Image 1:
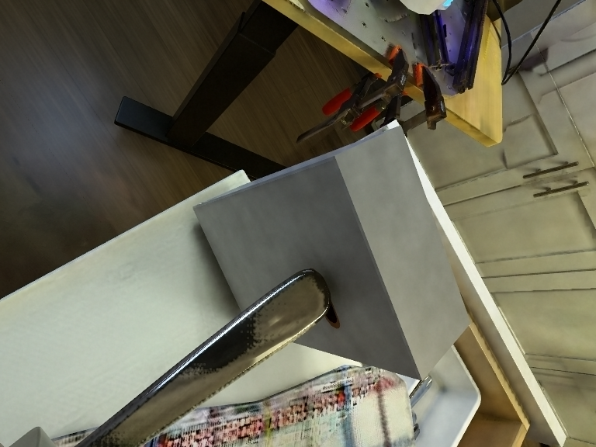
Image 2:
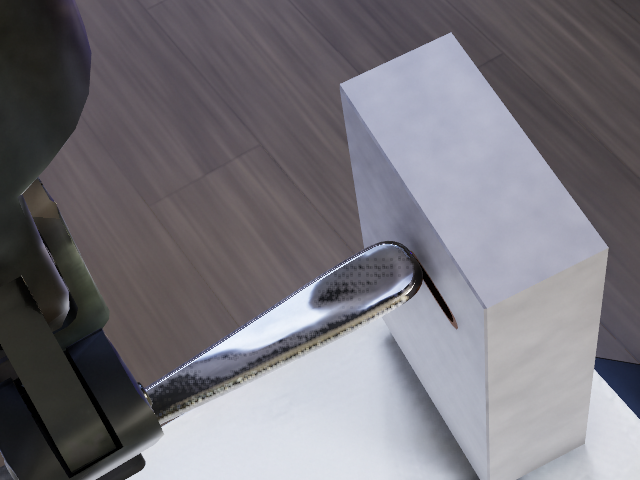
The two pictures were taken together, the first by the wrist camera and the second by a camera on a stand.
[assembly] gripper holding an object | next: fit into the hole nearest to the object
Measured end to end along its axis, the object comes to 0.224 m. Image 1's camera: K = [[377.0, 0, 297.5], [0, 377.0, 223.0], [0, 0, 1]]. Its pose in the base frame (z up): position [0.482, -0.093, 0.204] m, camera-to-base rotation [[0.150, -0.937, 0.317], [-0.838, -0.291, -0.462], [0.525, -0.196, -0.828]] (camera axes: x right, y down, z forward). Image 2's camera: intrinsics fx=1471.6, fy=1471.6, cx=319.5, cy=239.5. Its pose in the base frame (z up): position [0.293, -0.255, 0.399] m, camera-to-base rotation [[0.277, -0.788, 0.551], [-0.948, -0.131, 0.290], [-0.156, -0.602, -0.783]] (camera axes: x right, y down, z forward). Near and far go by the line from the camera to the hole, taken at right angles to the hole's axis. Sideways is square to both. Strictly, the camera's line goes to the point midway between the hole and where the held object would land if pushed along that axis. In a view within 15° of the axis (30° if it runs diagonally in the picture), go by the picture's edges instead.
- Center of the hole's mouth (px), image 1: (323, 298)
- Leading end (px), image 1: (325, 284)
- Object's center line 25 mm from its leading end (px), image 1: (270, 324)
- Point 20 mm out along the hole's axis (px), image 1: (283, 328)
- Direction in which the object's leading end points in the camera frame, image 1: [0.75, -0.45, 0.49]
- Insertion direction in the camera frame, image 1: [0.72, -0.41, 0.56]
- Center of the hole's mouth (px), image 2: (433, 289)
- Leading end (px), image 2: (415, 257)
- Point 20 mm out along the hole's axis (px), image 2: (365, 323)
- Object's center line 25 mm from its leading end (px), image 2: (332, 305)
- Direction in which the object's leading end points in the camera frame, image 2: [0.86, -0.49, 0.11]
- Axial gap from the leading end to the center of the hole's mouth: 1.1 mm
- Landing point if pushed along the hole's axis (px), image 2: (419, 256)
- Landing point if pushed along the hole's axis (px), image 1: (327, 282)
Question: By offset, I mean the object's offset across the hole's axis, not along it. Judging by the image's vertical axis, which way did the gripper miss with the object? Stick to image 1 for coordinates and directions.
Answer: Up
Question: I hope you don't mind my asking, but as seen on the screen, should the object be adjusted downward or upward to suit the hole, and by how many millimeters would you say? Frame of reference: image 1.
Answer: Downward, 3.7 mm
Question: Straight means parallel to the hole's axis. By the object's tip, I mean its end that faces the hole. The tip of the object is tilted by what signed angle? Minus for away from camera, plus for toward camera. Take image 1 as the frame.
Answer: +5°
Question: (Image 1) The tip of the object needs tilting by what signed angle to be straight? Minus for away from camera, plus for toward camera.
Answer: -5°
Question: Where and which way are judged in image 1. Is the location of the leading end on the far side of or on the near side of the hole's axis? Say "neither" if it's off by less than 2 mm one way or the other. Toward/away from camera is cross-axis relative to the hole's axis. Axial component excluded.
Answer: Near side
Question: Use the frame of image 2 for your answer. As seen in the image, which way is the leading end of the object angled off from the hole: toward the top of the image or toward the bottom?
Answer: top
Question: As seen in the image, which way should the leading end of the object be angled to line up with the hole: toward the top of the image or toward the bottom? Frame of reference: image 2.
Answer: bottom
